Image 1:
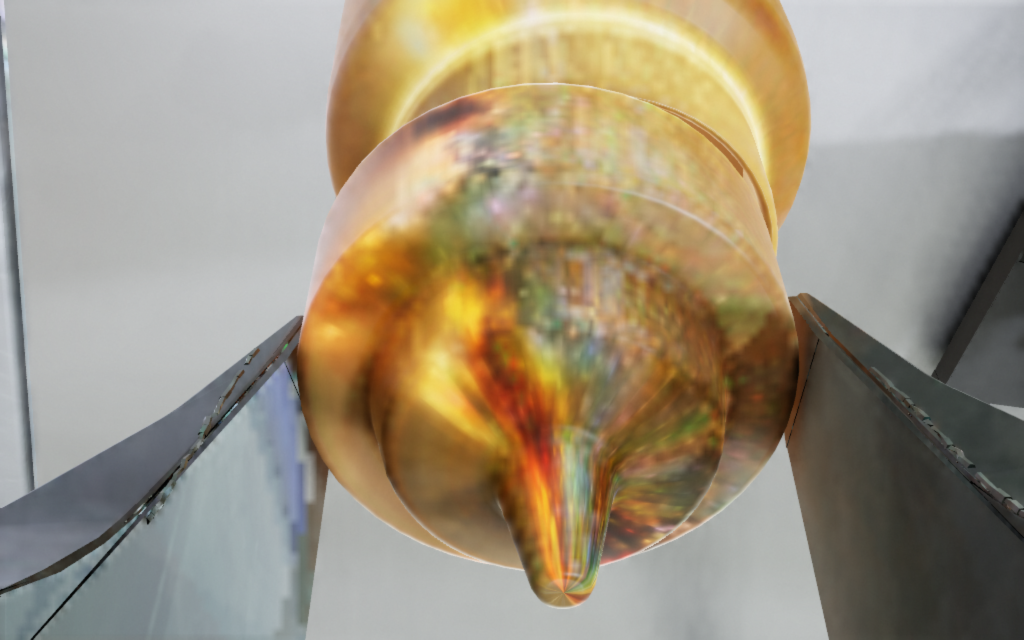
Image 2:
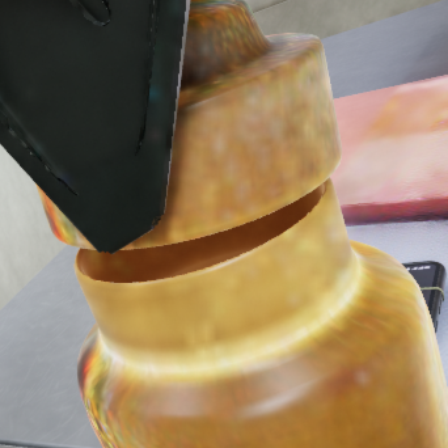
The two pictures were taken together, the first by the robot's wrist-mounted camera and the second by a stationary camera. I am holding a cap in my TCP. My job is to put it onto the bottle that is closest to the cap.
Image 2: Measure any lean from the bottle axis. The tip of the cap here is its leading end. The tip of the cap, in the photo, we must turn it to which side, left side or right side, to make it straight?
right
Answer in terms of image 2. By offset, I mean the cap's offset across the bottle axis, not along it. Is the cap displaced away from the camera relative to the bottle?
Yes
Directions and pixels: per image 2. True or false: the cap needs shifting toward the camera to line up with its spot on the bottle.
True
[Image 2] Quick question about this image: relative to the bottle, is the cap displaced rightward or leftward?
It's displaced rightward.
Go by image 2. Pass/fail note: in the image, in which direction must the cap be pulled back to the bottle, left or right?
Left
